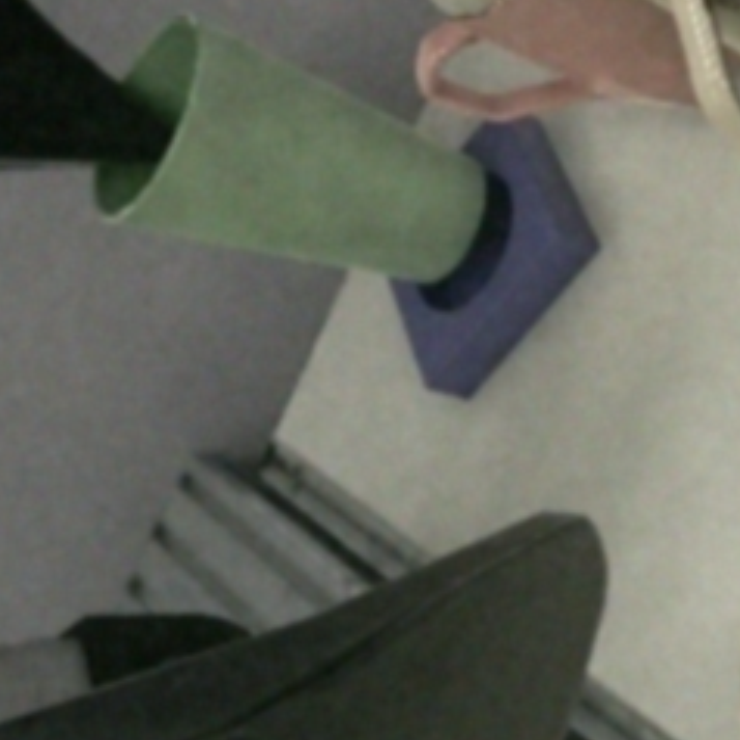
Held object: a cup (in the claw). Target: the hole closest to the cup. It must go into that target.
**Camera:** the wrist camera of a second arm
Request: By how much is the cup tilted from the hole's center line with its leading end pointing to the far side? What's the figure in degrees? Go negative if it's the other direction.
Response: -4
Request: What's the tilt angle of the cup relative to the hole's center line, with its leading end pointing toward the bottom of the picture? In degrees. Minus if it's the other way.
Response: -1
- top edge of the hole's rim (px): x=492, y=171
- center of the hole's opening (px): x=463, y=240
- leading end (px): x=448, y=220
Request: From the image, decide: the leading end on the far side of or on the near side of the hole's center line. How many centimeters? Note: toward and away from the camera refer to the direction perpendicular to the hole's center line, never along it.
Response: Unclear from this view: somewhere between 0.70 cm to the far side and 1.80 cm to the far side. I'd look again from closer, or from another side.
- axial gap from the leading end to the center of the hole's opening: 0.31 cm
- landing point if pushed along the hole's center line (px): x=454, y=223
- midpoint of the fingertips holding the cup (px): x=176, y=128
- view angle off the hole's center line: 59 deg
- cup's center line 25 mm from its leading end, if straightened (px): x=399, y=202
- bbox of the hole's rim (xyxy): [416, 170, 512, 312]
